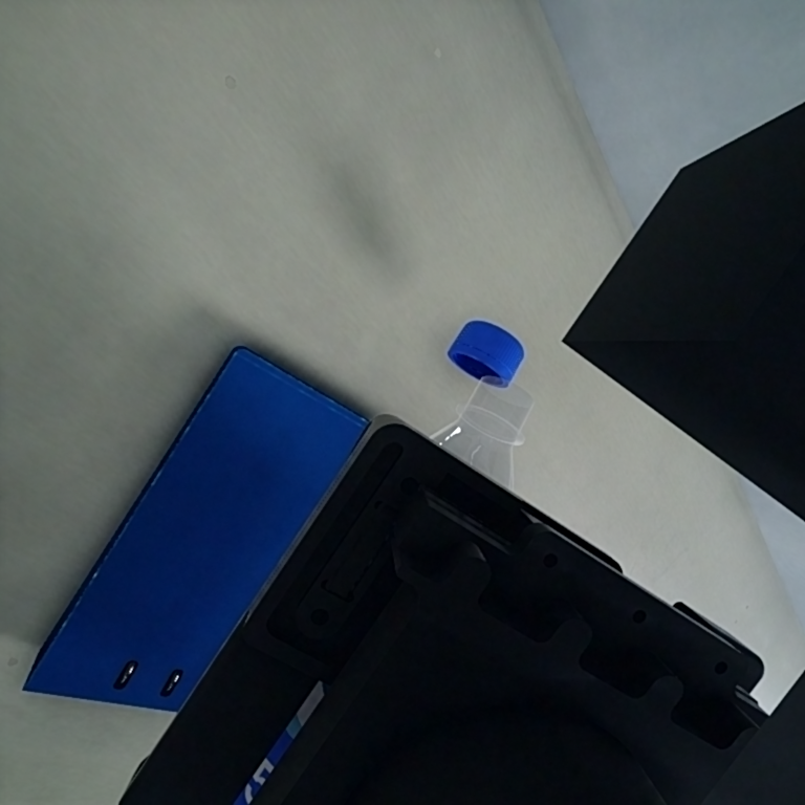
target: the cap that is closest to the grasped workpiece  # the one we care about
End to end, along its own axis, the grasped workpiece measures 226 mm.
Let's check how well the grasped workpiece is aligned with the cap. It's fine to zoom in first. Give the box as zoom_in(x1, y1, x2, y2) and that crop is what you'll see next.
zoom_in(430, 270, 640, 480)
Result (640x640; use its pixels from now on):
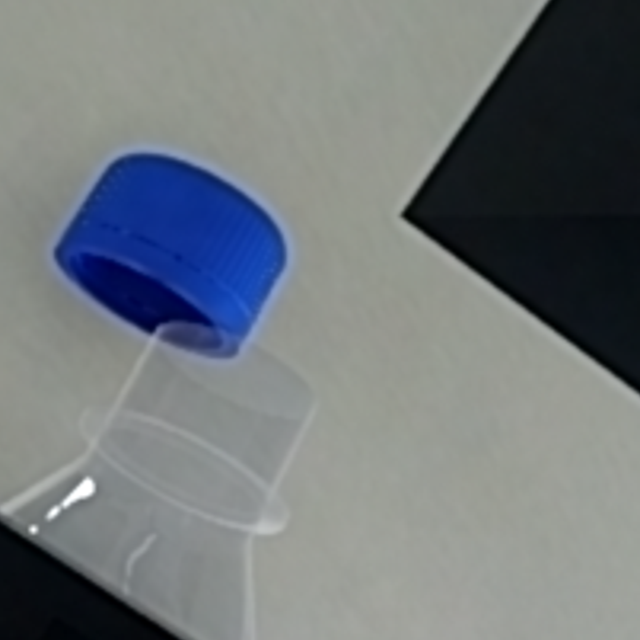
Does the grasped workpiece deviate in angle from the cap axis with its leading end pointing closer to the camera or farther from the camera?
farther
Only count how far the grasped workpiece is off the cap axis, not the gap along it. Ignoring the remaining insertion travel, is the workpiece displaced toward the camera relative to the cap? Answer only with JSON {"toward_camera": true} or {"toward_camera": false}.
{"toward_camera": true}
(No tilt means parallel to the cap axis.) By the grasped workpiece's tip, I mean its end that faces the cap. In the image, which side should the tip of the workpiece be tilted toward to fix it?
Right
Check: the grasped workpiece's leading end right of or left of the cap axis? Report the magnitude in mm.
right, 16.3 mm
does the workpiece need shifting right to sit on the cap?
no
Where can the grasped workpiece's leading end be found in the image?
x=234, y=370
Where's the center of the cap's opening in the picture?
x=144, y=302
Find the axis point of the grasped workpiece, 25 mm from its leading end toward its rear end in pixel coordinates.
x=155, y=520
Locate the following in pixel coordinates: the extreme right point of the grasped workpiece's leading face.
x=314, y=412
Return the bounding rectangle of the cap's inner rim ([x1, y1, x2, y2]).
[68, 253, 222, 349]
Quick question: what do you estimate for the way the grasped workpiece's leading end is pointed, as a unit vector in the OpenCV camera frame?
[0.50, -0.84, 0.21]
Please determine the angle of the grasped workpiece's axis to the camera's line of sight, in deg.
70°
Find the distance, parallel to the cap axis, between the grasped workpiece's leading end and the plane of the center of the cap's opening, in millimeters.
3.4 mm
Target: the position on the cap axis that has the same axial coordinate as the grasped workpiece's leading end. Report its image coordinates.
x=133, y=321
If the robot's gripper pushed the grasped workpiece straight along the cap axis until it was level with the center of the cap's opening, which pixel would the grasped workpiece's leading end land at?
x=246, y=351
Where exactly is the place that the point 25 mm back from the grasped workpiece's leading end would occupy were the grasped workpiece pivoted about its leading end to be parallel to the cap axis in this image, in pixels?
x=148, y=519
